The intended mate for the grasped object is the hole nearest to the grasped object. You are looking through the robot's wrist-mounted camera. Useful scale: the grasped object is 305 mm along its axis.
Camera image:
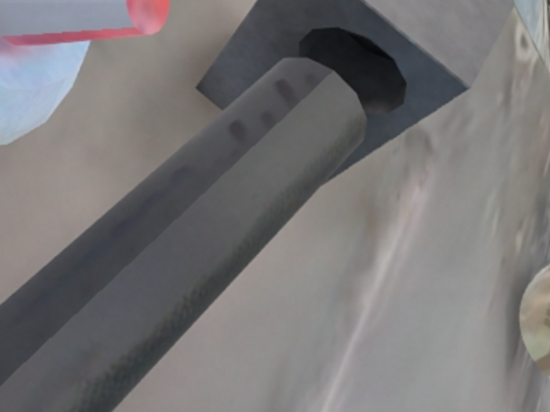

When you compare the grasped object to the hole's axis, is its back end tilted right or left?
left
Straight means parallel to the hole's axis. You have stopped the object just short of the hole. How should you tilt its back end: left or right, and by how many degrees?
Right, 7.4°
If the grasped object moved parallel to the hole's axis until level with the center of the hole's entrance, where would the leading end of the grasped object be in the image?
(339, 71)
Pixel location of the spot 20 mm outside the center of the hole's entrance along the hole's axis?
(323, 110)
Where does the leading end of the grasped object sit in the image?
(317, 103)
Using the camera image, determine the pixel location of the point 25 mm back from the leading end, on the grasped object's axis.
(273, 146)
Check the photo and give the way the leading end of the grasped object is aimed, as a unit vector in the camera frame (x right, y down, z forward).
[0.63, -0.55, 0.55]
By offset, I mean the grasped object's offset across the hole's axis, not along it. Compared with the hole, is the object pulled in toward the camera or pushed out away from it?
Pushed out
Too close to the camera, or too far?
Too far.
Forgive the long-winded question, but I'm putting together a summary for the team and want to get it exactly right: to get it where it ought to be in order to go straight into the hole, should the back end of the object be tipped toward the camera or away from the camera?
Away
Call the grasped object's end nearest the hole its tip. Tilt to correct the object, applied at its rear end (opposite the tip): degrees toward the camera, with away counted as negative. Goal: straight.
-3.2°
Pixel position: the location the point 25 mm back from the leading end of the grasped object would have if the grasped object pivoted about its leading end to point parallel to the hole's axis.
(280, 154)
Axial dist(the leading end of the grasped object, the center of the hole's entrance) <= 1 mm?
no
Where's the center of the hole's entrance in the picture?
(350, 72)
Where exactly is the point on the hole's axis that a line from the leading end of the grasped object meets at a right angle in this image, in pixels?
(328, 104)
